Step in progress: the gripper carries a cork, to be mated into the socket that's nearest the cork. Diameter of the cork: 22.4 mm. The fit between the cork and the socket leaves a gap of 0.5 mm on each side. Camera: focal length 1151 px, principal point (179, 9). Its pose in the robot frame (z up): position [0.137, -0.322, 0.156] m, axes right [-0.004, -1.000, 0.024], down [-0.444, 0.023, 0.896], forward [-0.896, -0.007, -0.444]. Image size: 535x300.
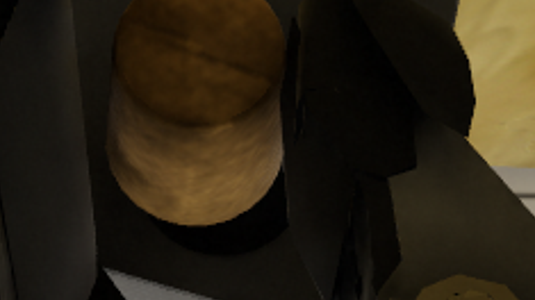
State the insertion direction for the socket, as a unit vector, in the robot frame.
[-1.00, 0.00, 0.00]
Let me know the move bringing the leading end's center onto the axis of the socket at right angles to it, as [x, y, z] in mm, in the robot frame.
[0.0, -3.7, 0.1]
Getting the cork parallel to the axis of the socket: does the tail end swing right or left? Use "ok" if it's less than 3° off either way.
ok
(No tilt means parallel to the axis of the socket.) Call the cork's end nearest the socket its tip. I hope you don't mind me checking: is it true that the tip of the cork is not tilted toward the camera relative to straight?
Yes
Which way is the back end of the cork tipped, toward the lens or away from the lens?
Toward the lens
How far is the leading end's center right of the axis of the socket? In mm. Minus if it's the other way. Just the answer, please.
-4
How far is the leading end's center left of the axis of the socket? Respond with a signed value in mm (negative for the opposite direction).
4
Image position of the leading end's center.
(195, 139)
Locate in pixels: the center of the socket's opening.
(221, 170)
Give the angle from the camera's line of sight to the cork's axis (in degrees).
18
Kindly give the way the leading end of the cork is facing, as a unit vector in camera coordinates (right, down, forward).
[0.00, 0.41, 0.91]
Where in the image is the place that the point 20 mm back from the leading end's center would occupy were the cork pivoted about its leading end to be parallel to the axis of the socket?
(196, 78)
